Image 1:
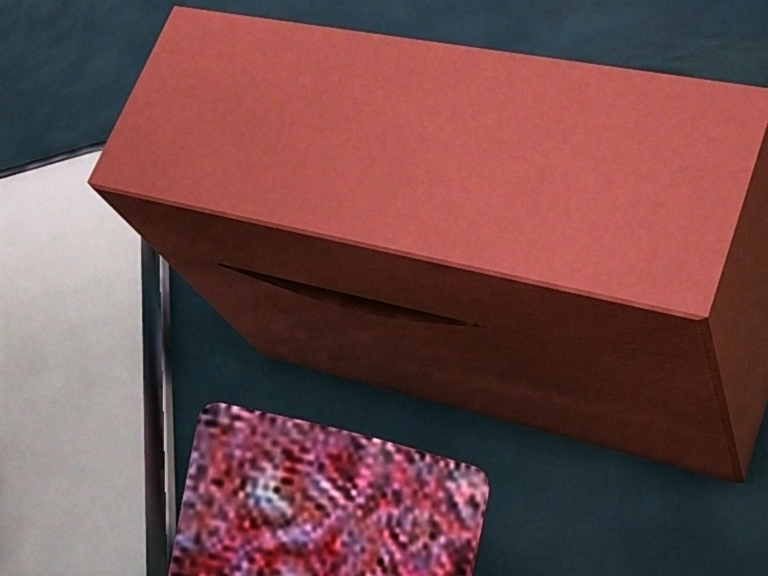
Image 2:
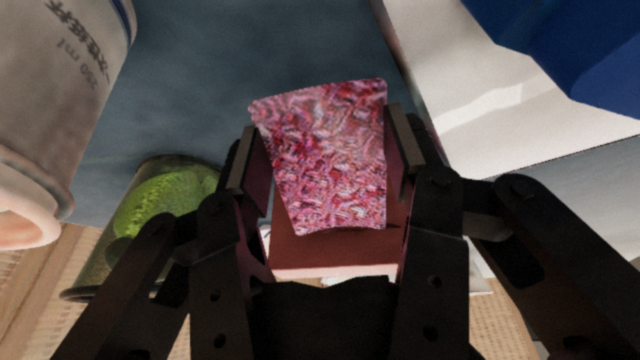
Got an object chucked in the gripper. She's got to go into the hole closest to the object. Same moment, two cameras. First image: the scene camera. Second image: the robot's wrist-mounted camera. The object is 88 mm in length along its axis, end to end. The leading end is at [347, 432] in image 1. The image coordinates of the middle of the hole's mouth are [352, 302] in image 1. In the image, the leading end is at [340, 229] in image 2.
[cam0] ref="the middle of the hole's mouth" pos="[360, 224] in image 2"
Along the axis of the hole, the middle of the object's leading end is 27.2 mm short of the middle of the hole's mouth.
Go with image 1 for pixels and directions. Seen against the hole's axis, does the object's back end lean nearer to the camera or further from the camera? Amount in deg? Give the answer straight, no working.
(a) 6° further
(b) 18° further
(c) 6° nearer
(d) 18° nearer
b

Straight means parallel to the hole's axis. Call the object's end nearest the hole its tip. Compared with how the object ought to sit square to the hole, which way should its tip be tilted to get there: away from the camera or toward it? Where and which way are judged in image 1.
Away from the camera

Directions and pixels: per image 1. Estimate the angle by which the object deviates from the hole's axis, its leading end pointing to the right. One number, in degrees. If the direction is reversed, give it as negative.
-11

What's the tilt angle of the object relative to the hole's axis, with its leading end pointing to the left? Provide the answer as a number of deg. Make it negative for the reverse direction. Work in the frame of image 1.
11

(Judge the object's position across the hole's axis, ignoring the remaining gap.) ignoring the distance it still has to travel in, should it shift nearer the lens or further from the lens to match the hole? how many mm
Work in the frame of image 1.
further from the lens, 17.0 mm

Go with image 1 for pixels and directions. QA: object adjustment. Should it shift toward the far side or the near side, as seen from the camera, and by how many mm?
Far side, 17.0 mm
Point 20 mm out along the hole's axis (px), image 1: [314, 398]
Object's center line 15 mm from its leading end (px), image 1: [330, 518]
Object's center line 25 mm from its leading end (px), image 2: [335, 201]
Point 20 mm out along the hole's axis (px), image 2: [360, 214]
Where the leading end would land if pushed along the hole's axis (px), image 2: [342, 241]
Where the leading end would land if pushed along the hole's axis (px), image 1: [402, 292]

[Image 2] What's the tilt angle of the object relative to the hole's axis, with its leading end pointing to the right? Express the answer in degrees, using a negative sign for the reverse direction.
3

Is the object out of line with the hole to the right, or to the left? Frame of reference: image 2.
left

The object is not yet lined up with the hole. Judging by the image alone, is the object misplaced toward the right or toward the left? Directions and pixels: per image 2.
Toward the left
